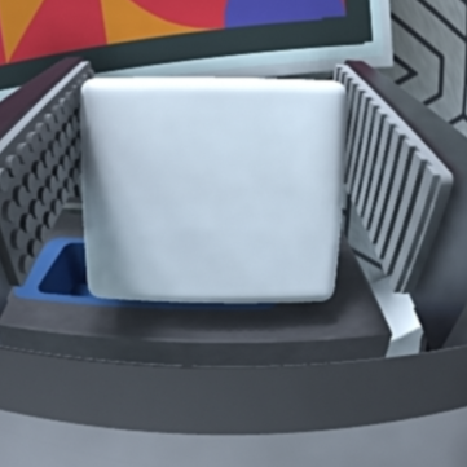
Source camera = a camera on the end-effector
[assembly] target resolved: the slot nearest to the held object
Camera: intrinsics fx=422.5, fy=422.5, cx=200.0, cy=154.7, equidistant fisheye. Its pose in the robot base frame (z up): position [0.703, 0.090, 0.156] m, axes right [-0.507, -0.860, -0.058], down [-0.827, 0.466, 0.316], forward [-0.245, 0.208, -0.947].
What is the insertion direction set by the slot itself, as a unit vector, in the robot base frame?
[-0.87, 0.48, 0.00]
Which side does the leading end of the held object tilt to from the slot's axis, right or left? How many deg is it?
3° left
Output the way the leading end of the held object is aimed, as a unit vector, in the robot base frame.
[-0.84, 0.50, 0.20]
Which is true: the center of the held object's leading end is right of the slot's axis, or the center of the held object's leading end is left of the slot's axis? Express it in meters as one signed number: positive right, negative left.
0.017
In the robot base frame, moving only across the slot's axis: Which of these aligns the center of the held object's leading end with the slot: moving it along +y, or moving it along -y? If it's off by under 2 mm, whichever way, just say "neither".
+y
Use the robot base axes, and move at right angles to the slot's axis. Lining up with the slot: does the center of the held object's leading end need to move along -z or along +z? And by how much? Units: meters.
0.015 m -z
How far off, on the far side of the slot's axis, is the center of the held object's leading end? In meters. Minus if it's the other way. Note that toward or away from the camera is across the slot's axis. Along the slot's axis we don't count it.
-0.018
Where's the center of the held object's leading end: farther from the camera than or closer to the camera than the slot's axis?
Closer
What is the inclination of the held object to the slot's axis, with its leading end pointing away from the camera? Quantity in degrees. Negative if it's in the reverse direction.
-11
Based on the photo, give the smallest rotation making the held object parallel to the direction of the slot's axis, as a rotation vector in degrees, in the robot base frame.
[-6, -10, 1]
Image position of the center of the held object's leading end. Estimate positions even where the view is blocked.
(211, 284)
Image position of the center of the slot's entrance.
(146, 270)
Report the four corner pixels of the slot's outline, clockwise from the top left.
(66, 242), (248, 246), (253, 301), (34, 292)
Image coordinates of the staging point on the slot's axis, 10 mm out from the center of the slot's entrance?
(143, 241)
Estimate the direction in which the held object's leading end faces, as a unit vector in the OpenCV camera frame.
[-0.01, 0.99, 0.12]
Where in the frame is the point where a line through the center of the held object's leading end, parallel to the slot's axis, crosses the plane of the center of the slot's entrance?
(211, 302)
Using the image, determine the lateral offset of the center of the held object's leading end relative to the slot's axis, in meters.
0.025
